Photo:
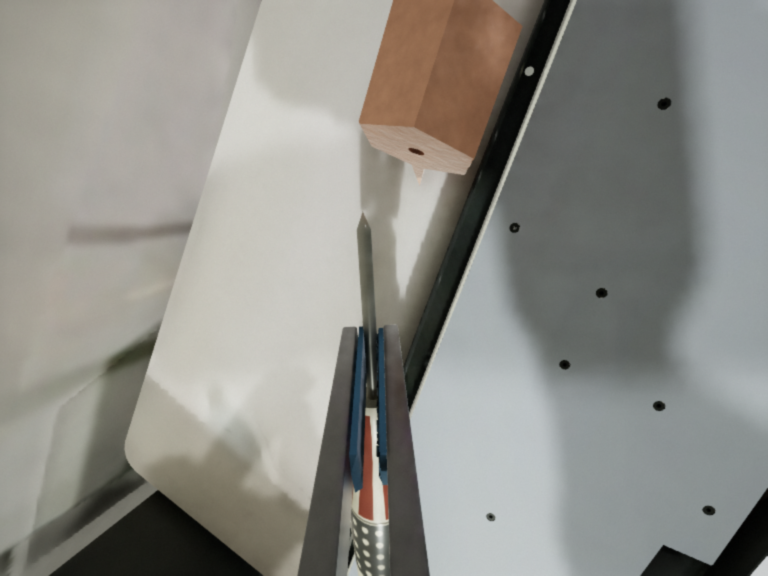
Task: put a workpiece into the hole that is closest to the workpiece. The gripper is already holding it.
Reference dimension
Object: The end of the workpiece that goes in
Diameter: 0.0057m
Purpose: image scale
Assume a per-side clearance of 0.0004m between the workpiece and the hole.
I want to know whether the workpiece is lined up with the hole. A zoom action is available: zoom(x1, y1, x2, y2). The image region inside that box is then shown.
zoom(260, 50, 510, 300)
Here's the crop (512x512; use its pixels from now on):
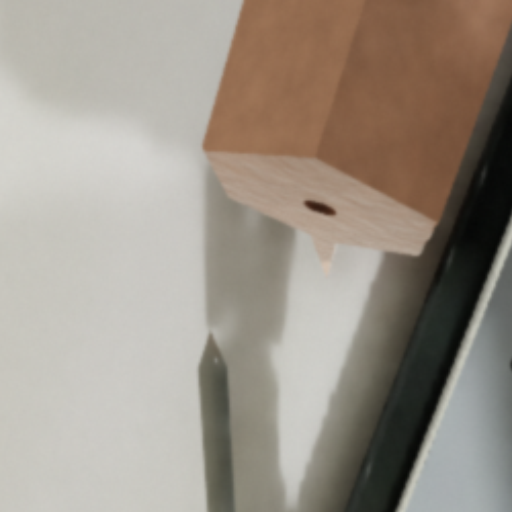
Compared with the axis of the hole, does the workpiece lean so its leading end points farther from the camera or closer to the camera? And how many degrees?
closer, 2°
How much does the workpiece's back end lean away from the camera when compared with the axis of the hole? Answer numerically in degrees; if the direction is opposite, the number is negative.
2
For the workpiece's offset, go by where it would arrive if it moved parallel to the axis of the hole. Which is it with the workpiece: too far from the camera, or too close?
Too close to the camera, 4 mm.
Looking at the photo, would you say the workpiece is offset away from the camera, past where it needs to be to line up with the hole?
No
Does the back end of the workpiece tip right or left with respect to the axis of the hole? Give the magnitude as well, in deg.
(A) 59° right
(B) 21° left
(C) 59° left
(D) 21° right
D
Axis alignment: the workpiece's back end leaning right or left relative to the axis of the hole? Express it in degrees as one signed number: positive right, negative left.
21
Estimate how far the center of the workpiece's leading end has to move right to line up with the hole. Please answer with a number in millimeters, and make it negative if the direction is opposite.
13
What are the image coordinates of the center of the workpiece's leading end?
(210, 329)
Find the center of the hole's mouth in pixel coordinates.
(320, 208)
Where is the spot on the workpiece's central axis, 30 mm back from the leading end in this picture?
(219, 487)
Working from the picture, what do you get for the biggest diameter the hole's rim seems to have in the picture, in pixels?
35 px
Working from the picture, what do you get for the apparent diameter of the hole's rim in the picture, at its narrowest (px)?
10 px
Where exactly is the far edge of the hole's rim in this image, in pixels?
(317, 212)
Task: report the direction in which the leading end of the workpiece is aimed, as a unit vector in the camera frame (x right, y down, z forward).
[-0.04, -0.97, -0.23]
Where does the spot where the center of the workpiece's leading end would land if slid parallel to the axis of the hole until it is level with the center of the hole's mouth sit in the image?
(256, 177)
